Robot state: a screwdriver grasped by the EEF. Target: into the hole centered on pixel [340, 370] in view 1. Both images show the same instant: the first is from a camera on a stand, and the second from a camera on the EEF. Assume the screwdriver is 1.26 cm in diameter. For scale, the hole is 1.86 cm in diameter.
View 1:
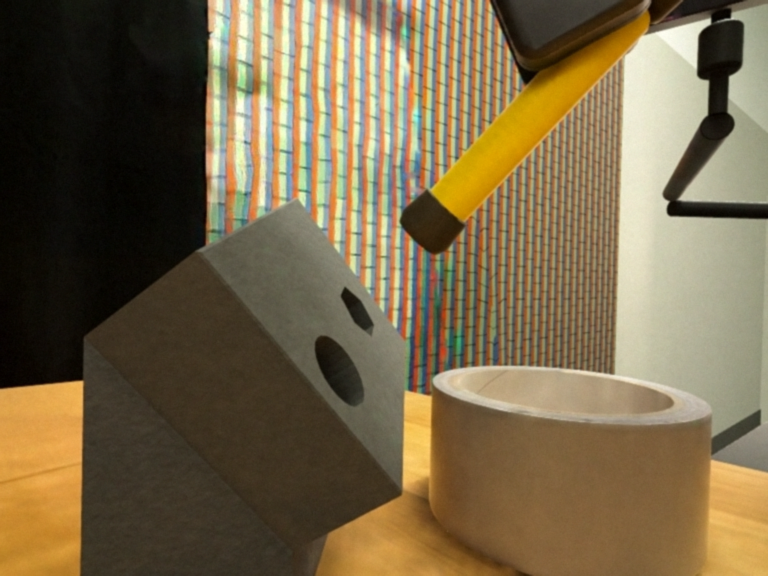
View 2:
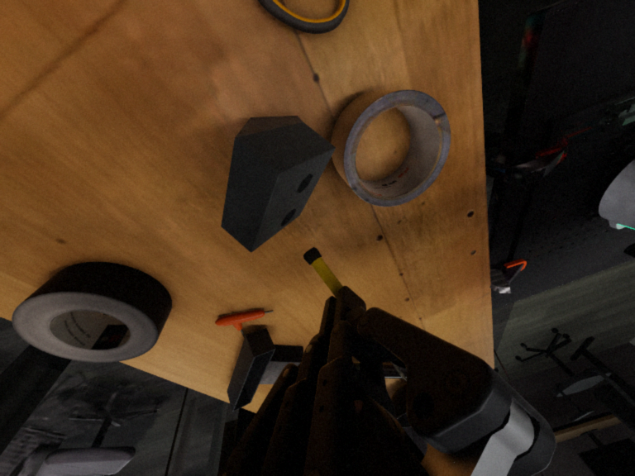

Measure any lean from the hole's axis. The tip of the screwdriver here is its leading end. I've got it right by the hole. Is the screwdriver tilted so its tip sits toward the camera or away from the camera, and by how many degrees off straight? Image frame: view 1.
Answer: Tip away from the camera, 7°
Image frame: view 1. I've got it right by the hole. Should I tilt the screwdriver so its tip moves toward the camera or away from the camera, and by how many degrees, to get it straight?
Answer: Tip toward the camera, 7°
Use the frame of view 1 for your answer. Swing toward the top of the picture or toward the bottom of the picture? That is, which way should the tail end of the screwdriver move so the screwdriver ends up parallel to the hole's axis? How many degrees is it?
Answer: down, 12°
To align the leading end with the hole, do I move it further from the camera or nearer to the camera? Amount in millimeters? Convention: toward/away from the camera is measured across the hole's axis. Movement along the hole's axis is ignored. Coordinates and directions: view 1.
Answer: further, 2.5 mm
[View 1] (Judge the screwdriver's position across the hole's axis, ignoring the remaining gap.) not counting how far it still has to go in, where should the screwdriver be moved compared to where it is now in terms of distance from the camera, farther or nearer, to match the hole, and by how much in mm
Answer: farther, 2.5 mm
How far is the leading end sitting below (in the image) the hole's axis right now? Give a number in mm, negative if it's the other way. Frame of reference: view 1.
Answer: -15.5
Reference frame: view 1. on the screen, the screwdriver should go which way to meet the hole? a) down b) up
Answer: a
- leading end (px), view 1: (418, 237)
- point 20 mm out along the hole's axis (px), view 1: (411, 326)
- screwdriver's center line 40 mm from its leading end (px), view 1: (566, 78)
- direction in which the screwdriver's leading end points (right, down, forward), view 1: [-0.65, 0.68, 0.33]
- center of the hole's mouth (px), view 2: (288, 217)
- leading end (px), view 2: (309, 251)
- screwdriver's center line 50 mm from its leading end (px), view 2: (350, 306)
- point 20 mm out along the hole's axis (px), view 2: (306, 232)
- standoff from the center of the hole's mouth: 32.4 mm
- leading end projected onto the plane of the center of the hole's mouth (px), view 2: (277, 224)
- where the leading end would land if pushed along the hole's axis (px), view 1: (300, 316)
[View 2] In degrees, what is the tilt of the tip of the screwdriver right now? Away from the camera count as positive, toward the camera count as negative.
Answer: +7°
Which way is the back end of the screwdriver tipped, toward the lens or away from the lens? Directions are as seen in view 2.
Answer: Toward the lens
